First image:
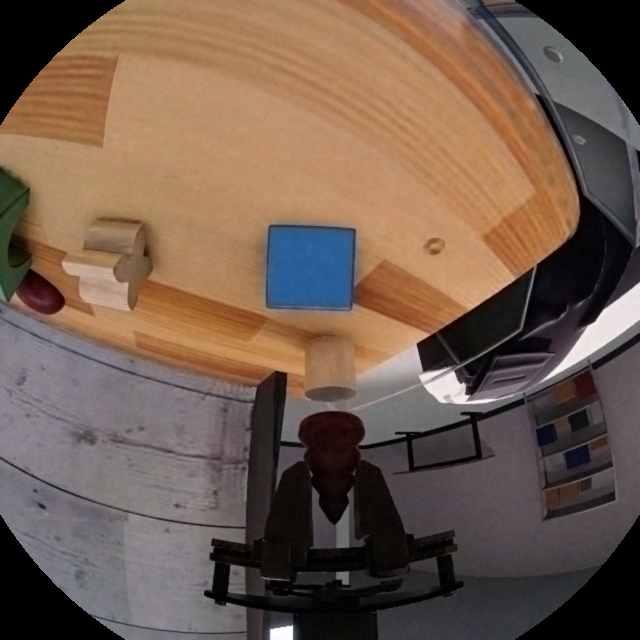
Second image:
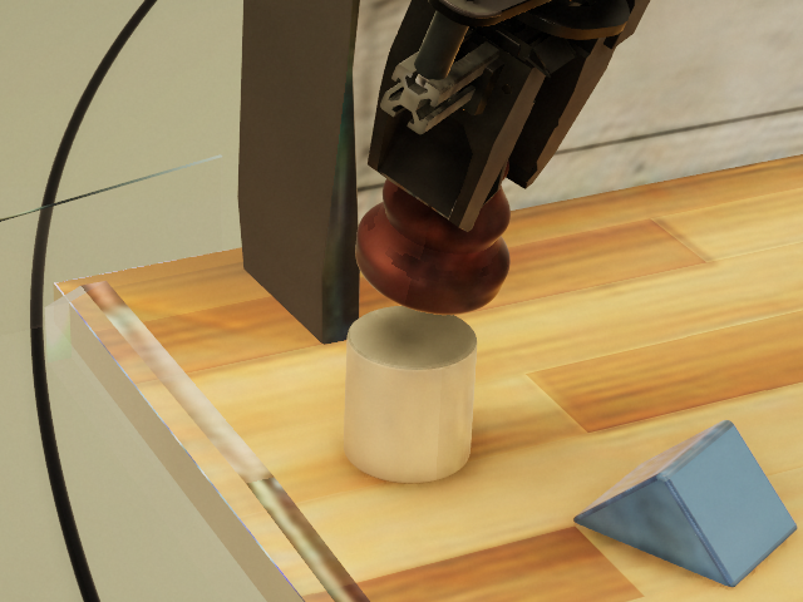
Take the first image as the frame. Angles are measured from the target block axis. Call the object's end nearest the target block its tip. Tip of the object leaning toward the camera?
No

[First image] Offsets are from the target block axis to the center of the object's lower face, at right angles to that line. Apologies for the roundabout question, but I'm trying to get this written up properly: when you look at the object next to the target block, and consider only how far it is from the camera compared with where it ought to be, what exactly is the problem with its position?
It's too close to the camera
